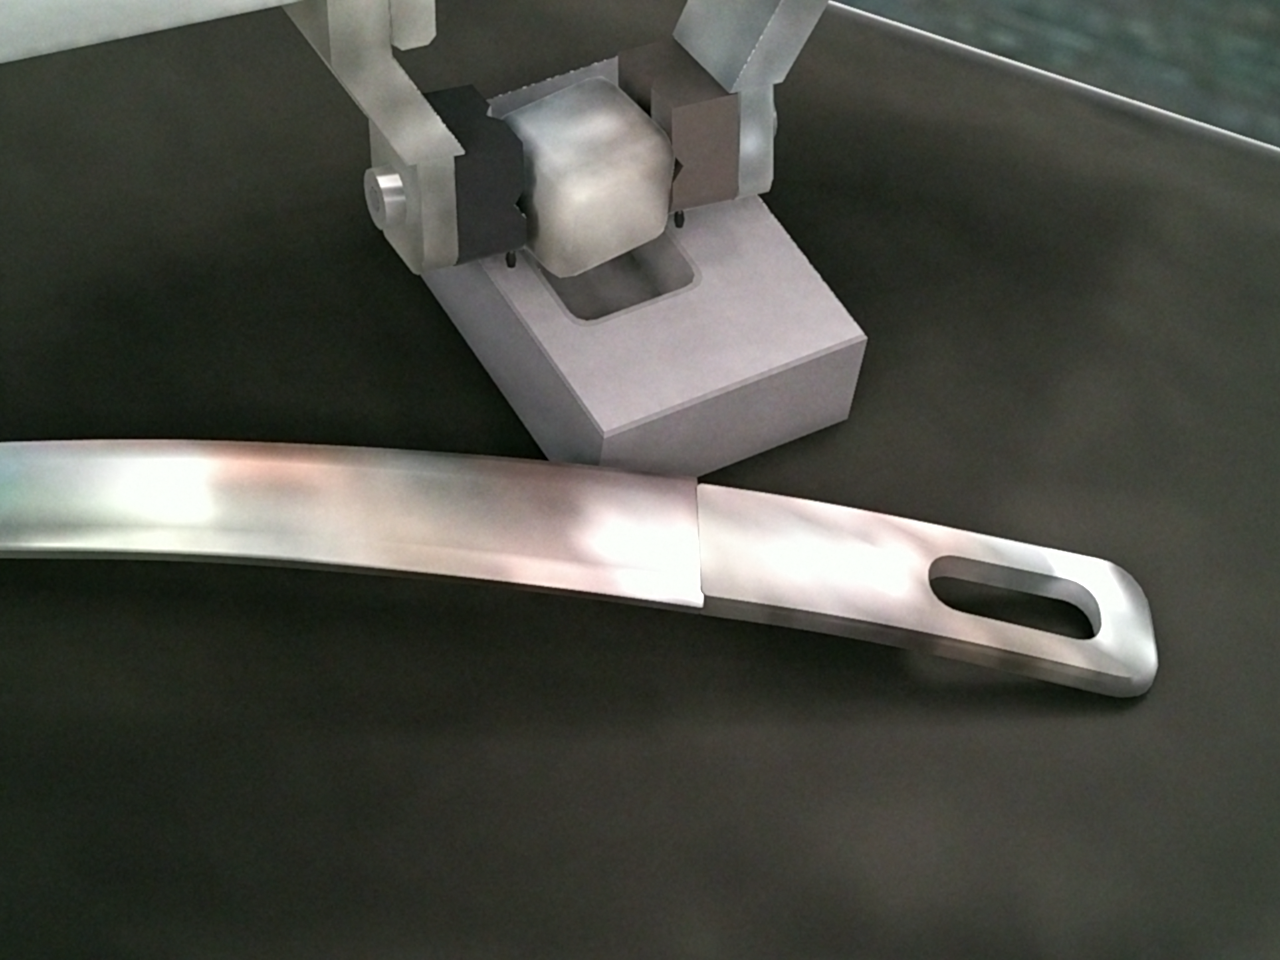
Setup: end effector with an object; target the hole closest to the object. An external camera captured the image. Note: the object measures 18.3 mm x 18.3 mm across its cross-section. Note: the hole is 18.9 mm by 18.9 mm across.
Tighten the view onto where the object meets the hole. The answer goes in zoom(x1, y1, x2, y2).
zoom(370, 30, 760, 420)
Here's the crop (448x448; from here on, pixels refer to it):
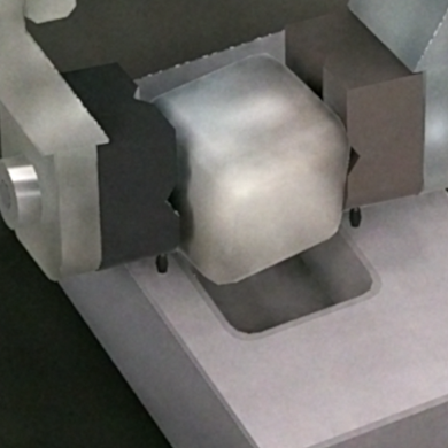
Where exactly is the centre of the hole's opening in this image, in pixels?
(270, 257)
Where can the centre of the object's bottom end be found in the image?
(236, 226)
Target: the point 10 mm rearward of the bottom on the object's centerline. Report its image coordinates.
(243, 162)
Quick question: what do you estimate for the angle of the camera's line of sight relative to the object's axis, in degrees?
46
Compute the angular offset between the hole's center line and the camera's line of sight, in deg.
42
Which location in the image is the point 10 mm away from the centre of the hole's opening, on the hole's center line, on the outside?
(280, 199)
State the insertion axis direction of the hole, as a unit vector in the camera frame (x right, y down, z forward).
[-0.12, 0.62, 0.77]
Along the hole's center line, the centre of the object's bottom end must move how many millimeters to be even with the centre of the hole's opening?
4 mm
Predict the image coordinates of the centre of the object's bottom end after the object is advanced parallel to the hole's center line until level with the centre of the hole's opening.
(232, 250)
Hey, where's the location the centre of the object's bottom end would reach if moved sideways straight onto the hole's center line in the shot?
(274, 233)
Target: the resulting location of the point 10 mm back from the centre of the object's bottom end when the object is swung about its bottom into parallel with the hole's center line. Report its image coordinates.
(245, 166)
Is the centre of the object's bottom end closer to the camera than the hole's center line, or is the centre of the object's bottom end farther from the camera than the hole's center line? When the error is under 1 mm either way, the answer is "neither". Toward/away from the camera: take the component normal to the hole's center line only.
neither
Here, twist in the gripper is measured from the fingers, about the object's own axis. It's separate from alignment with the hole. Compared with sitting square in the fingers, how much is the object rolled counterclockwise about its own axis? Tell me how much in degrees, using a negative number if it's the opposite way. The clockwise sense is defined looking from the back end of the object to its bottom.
+14
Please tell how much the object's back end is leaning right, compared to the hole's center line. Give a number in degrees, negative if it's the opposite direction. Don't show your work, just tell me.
-2
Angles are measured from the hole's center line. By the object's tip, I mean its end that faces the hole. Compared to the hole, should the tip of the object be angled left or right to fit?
Left.
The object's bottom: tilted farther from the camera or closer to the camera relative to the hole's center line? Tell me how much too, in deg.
3° closer
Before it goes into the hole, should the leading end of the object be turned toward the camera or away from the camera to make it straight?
away
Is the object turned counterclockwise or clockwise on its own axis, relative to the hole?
Counterclockwise
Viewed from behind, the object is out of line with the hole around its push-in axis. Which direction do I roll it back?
Clockwise
